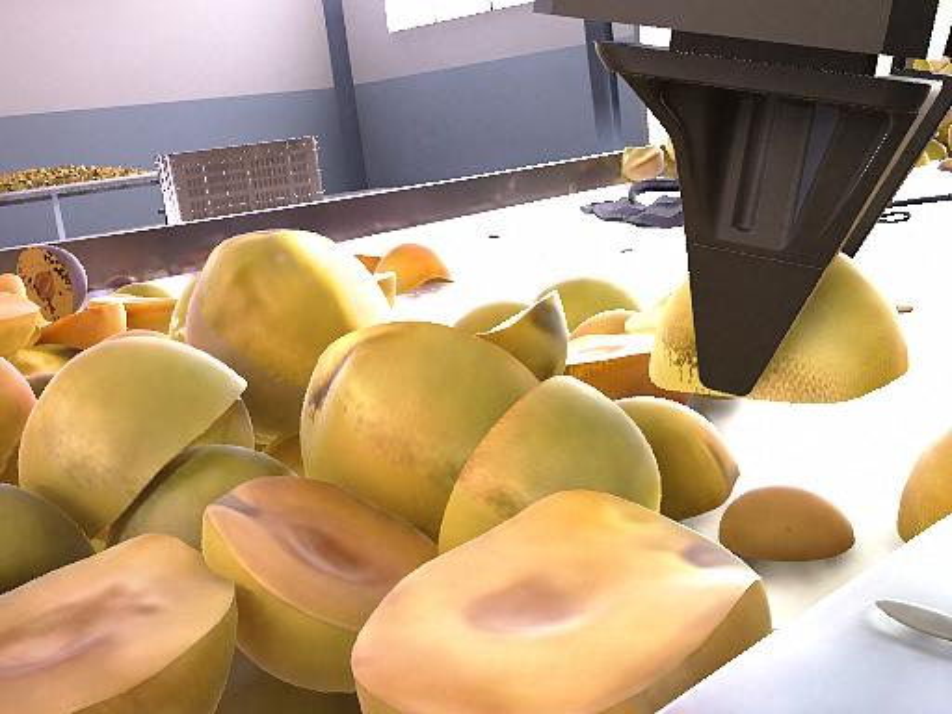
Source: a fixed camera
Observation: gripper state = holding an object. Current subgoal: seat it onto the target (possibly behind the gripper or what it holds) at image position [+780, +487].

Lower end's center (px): x=773, y=371
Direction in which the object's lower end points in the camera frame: [0.04, 0.97, 0.24]
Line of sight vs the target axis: 71 deg
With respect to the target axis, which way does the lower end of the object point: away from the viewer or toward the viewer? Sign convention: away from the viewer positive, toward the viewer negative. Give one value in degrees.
1
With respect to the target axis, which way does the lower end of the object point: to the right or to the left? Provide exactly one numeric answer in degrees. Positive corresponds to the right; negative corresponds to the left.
-5
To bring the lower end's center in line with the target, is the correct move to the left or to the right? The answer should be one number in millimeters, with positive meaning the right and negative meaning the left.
-0.4
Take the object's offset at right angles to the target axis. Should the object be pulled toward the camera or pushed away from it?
pushed
